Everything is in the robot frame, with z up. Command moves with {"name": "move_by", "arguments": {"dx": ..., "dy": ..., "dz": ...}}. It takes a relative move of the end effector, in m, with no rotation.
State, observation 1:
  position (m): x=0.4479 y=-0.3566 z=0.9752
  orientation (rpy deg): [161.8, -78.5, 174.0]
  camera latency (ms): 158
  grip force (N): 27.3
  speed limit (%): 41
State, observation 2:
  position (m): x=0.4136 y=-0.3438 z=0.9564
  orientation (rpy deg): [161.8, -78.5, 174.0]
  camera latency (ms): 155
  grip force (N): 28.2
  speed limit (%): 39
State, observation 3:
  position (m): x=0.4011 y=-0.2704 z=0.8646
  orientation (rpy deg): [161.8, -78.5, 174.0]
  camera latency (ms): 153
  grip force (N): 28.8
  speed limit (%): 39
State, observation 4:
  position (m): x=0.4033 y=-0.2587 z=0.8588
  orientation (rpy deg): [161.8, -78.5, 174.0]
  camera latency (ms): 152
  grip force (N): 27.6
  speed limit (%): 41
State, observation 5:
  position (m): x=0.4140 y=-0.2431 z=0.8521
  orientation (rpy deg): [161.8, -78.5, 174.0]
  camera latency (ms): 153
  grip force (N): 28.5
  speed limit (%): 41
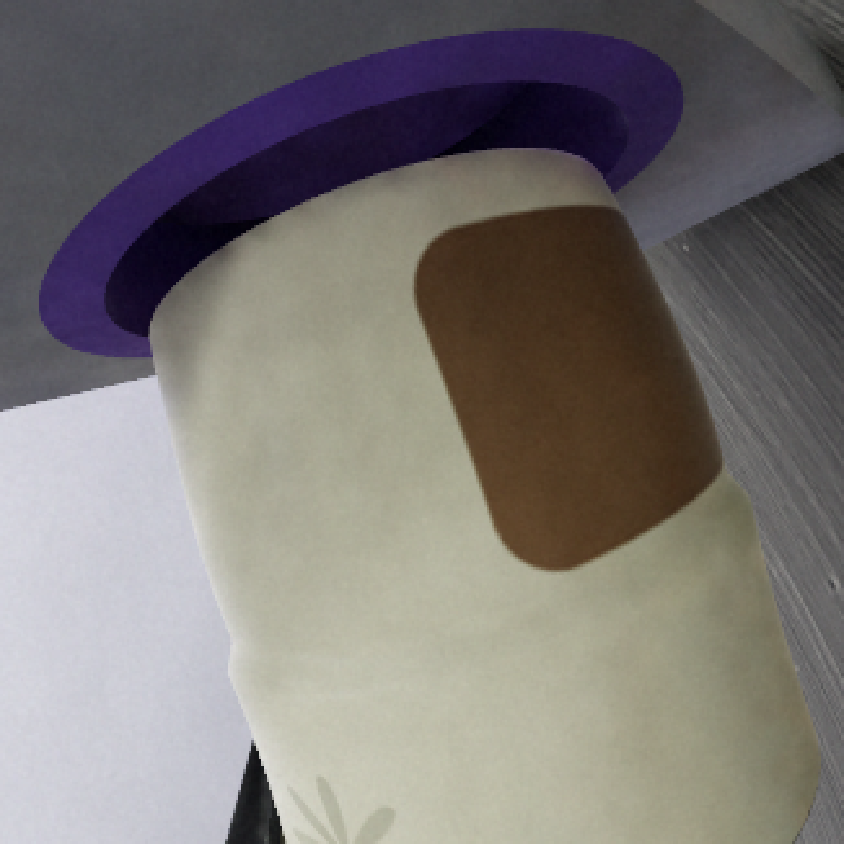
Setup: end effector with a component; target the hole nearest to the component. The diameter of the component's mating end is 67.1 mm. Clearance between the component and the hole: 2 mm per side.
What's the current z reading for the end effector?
0.8521 m
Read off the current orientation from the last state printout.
[161.8, -78.5, 174.0]
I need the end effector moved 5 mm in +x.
{"name": "move_by", "arguments": {"dx": 0.0050, "dy": 0.0000, "dz": 0.0000}}
